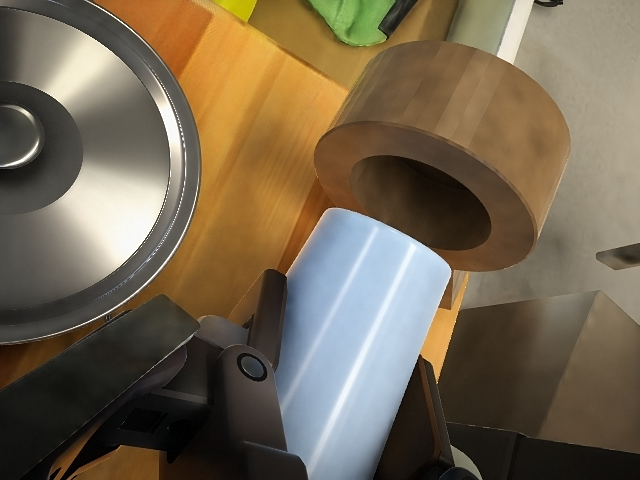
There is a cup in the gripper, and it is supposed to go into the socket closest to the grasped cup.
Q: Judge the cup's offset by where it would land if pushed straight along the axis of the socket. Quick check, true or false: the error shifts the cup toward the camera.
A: True
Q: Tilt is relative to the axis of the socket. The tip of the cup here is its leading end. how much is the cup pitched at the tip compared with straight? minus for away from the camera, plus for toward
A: +16°
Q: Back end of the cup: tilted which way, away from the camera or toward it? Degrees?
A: Away from the camera, 16°
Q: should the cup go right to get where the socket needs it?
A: yes
